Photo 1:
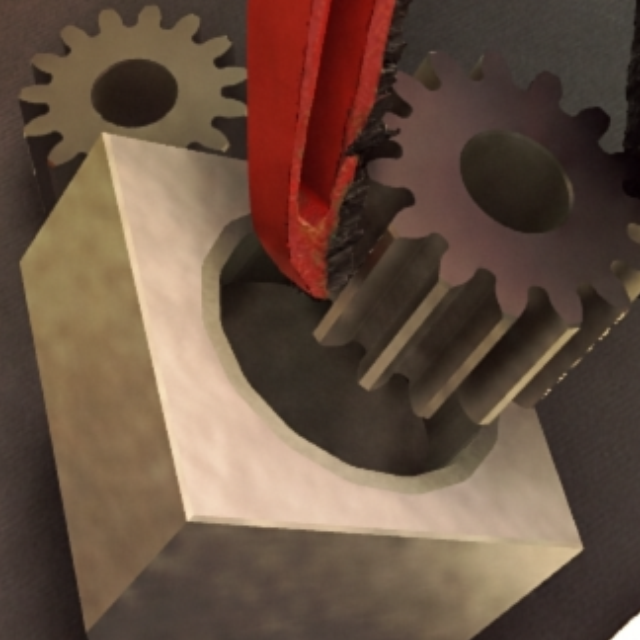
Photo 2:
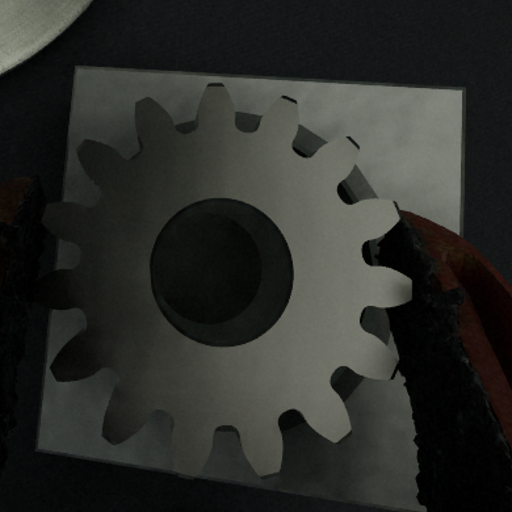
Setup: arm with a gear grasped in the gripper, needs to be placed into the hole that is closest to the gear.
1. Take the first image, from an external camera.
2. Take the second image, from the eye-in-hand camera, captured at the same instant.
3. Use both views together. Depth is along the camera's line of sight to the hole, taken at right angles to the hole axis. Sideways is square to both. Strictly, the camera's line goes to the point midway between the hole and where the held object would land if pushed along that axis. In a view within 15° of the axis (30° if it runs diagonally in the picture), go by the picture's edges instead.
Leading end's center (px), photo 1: (432, 289)
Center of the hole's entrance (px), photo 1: (355, 343)
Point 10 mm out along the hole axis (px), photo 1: (393, 302)
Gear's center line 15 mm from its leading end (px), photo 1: (480, 227)
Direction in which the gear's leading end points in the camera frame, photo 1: [-0.34, 0.47, 0.81]
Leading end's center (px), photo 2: (207, 267)
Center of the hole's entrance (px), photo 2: (238, 267)
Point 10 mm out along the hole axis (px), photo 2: (232, 272)
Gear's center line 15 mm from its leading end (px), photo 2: (215, 269)
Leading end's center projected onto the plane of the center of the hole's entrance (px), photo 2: (218, 260)
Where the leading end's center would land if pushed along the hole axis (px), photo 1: (375, 350)

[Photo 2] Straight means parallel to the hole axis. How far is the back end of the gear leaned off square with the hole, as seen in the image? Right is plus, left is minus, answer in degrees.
10°

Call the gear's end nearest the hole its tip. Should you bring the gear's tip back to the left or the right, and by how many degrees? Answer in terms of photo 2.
The right, 10°

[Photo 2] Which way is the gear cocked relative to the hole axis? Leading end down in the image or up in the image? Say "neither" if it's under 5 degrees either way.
neither

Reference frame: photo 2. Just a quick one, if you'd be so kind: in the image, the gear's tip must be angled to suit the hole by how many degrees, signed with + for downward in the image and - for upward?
-4°

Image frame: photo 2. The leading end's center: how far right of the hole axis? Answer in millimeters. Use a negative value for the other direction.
-3.1

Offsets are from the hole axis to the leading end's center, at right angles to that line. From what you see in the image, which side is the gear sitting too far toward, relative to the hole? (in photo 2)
The left

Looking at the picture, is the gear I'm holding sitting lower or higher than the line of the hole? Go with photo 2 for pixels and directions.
higher

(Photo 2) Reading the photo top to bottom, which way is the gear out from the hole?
Toward the top

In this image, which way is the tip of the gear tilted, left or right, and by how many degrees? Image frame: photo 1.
Right, 3 degrees

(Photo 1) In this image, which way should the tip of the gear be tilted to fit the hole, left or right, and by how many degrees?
Left, 3 degrees
